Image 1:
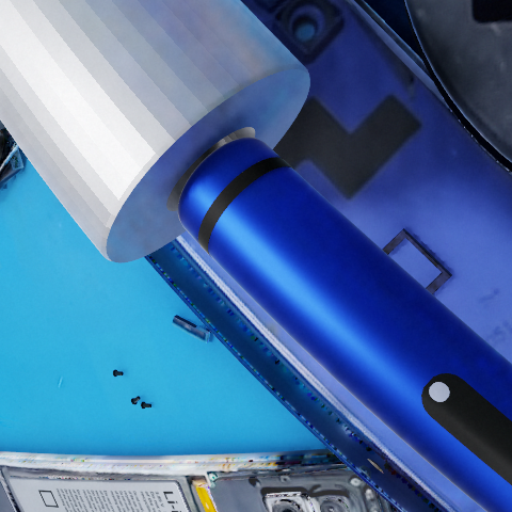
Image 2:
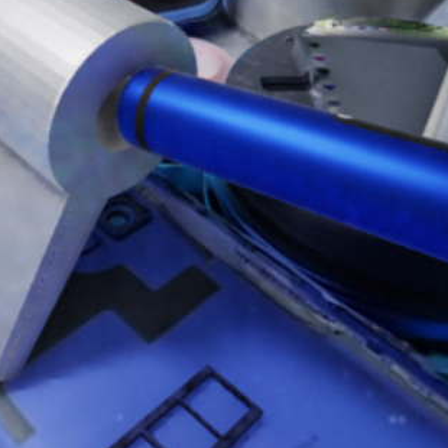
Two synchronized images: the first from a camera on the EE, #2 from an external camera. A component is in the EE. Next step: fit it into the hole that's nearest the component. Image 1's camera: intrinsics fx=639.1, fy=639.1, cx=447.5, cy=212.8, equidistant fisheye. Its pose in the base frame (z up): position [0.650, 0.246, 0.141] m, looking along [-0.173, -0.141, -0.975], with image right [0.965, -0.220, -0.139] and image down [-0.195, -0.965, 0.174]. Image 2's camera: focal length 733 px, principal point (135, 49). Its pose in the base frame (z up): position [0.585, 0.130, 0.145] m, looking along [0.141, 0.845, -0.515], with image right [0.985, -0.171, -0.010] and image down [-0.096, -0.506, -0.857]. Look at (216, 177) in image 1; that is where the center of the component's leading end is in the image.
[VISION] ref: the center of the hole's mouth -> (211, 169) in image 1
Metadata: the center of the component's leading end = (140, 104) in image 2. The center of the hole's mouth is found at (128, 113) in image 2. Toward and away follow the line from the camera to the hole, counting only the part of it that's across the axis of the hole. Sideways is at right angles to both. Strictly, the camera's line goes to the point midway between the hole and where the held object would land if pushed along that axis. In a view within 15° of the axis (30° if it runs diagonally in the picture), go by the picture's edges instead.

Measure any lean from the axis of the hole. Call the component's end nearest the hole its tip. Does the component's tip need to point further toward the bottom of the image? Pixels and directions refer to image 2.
No
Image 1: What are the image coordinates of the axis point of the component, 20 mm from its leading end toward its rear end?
(315, 273)
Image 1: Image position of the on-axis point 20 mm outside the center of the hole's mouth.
(304, 270)
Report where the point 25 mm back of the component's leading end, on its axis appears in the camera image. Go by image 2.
(247, 138)
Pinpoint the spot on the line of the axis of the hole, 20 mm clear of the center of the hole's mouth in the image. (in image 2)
(200, 161)
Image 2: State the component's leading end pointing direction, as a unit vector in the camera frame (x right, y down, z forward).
[-0.74, -0.19, 0.64]
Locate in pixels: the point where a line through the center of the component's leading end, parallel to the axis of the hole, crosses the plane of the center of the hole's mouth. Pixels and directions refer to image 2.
(132, 99)
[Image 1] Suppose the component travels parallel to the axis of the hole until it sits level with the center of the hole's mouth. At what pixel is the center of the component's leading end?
(206, 166)
